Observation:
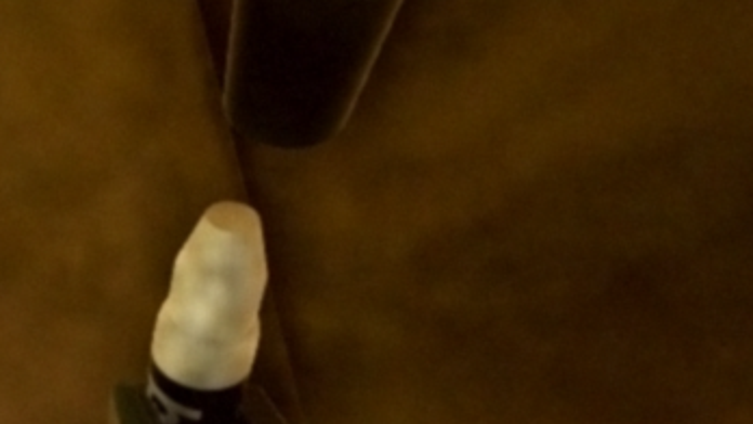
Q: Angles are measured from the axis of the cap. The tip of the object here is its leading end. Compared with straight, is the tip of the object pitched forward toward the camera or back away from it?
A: The tip is pitched back away from the camera.
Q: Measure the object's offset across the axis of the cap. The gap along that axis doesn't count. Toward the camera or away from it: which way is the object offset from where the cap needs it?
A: Away
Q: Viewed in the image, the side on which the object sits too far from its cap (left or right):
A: Left
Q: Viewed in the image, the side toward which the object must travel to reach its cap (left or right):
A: Right
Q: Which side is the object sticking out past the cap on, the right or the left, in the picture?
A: left
